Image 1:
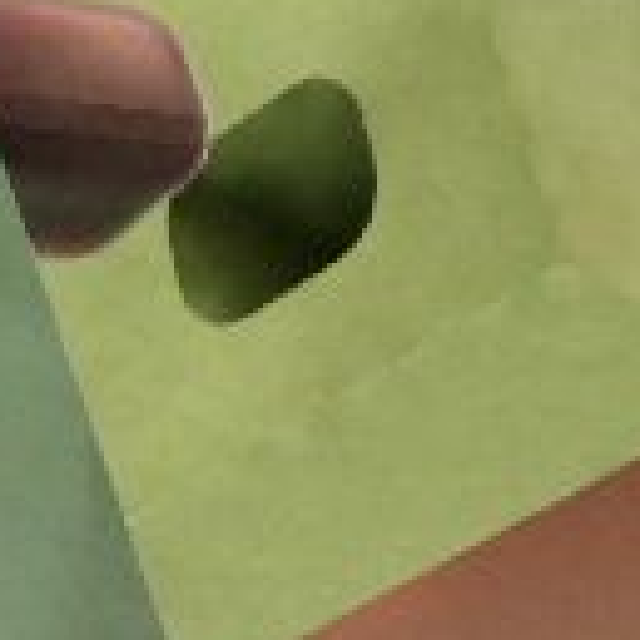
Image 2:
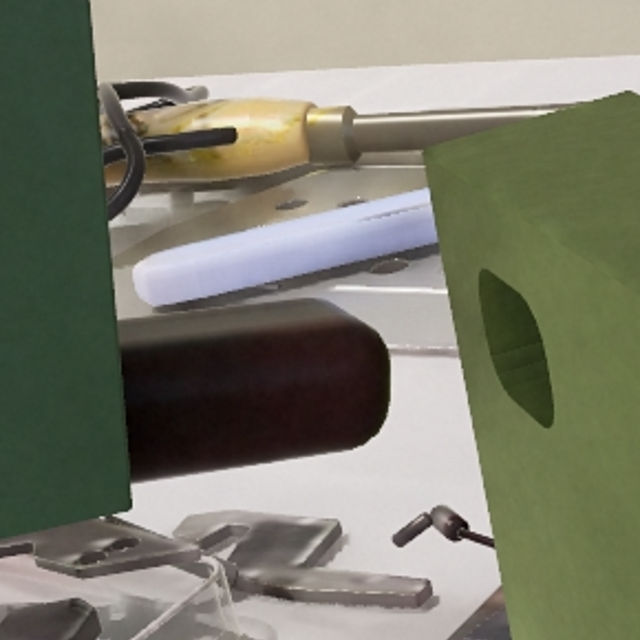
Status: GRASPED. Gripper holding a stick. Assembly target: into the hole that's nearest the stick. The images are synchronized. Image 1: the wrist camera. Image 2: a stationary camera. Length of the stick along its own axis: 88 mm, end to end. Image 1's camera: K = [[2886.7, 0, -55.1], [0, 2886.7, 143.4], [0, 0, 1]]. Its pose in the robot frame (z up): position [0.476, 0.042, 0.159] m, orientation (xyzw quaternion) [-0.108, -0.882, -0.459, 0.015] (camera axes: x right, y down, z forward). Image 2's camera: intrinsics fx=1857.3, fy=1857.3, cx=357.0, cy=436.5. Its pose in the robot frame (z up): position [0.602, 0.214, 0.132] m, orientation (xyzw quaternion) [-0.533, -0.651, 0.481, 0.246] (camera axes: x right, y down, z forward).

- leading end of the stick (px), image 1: (143, 139)
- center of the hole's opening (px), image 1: (268, 201)
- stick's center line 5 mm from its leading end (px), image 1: (70, 131)
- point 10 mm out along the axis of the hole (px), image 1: (141, 139)
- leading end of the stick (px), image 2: (369, 366)
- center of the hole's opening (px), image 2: (515, 347)
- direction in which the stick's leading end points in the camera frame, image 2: [0.91, -0.14, 0.40]
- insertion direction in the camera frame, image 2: [0.93, -0.30, 0.20]
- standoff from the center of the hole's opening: 12 mm
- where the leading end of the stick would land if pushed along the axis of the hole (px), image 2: (505, 325)
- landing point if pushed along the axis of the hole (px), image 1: (293, 212)
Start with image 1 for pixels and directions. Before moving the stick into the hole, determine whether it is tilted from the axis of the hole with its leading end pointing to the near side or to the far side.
far side
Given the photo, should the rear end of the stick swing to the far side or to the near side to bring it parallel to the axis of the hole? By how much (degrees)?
far side, 5°
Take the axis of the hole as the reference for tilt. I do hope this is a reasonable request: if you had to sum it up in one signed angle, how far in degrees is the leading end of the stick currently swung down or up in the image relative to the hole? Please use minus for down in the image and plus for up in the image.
+14°
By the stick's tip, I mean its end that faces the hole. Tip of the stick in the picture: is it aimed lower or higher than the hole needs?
higher
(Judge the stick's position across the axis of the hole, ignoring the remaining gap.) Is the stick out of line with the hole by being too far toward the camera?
Yes
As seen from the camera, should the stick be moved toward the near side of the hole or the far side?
far
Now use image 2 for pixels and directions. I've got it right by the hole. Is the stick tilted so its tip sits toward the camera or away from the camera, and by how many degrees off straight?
Tip away from the camera, 12°
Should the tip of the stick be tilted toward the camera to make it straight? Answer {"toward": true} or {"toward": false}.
{"toward": true}
